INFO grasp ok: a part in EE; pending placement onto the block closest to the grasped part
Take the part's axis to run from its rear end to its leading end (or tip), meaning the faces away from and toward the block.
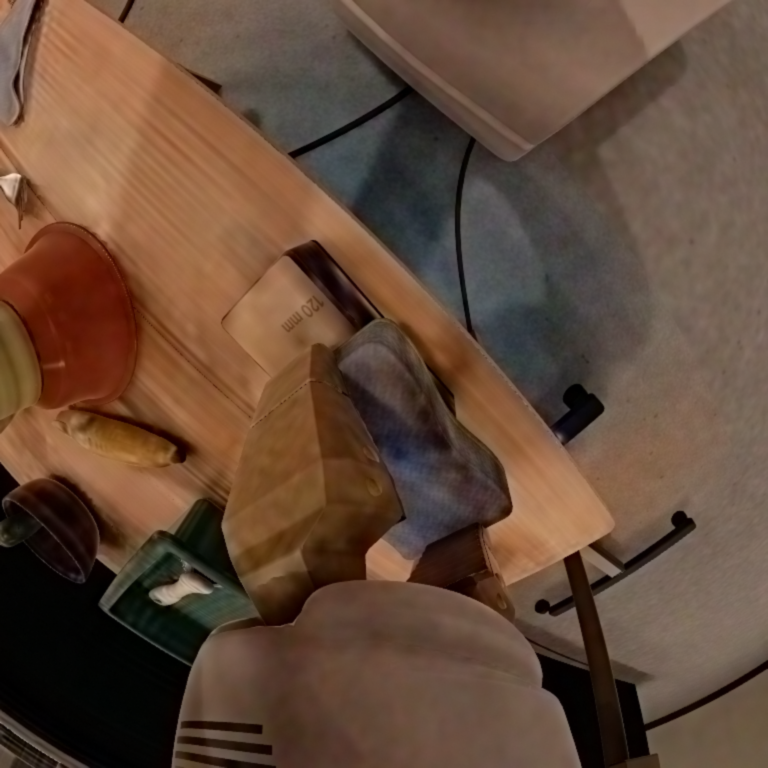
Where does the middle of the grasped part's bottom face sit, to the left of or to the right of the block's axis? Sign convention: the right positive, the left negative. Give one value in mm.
36.0
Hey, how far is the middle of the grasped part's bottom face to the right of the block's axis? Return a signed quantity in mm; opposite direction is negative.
36.0
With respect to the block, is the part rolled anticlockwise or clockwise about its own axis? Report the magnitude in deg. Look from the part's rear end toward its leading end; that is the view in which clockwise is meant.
clockwise, 3 degrees
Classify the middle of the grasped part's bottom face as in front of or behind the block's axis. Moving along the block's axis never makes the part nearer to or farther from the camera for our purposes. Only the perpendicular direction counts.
behind
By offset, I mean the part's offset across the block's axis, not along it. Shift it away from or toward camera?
Toward
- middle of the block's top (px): (338, 381)
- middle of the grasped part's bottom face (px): (396, 438)
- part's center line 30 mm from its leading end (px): (392, 475)
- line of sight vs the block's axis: 30 degrees
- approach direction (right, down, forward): [0.10, -0.46, 0.88]
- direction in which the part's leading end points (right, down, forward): [0.09, -0.45, 0.89]
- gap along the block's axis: 1.7 mm
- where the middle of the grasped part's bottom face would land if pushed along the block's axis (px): (396, 436)
